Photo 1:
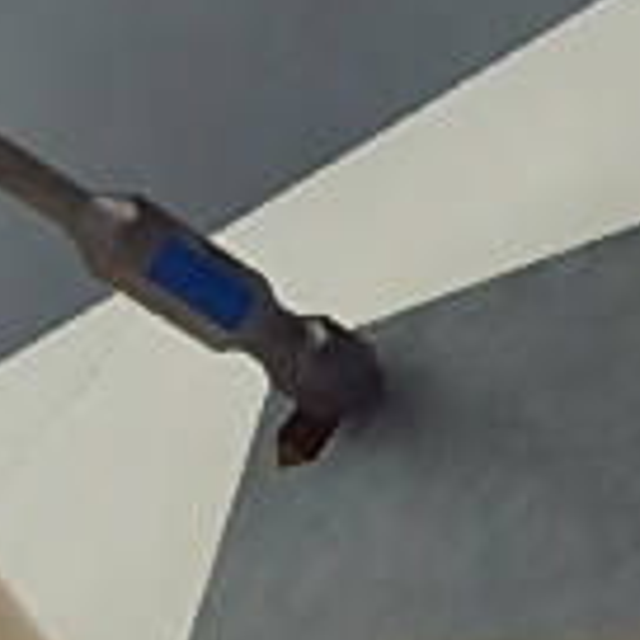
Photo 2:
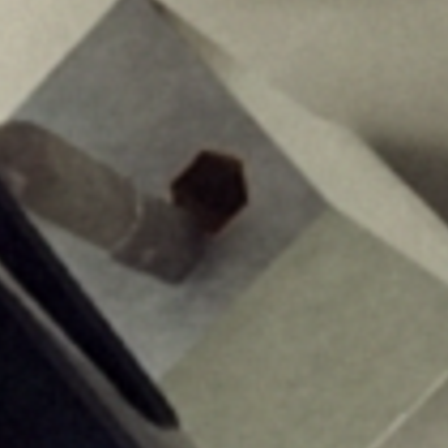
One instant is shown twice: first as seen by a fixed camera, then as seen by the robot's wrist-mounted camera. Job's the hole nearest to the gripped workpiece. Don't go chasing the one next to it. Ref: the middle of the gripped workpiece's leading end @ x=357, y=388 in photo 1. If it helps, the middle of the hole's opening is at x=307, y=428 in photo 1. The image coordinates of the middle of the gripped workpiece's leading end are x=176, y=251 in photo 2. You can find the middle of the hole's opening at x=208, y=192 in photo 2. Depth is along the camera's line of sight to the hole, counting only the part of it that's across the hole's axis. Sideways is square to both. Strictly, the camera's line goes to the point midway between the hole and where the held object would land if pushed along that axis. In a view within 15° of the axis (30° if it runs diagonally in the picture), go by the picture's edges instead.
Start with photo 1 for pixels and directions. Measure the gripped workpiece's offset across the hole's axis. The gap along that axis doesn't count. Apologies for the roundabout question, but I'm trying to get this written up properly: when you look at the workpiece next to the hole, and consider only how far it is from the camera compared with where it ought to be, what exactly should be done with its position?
Move it farther from the camera
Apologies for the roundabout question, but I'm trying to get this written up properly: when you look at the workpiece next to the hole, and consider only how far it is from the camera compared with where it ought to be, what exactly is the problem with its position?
It's too close to the camera
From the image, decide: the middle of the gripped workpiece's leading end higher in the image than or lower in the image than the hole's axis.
Higher
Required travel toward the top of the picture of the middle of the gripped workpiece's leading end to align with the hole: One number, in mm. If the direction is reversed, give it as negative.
-5
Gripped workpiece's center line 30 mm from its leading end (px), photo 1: x=60, y=200
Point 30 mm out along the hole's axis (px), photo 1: x=18, y=247
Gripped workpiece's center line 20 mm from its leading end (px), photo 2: x=49, y=181
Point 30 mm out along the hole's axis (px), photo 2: x=14, y=72
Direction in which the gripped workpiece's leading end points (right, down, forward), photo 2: [0.53, 0.32, 0.79]
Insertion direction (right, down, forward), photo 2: [0.53, 0.32, 0.79]
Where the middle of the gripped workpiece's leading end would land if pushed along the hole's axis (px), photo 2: x=179, y=253
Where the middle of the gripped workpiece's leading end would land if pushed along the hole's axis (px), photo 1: x=362, y=391
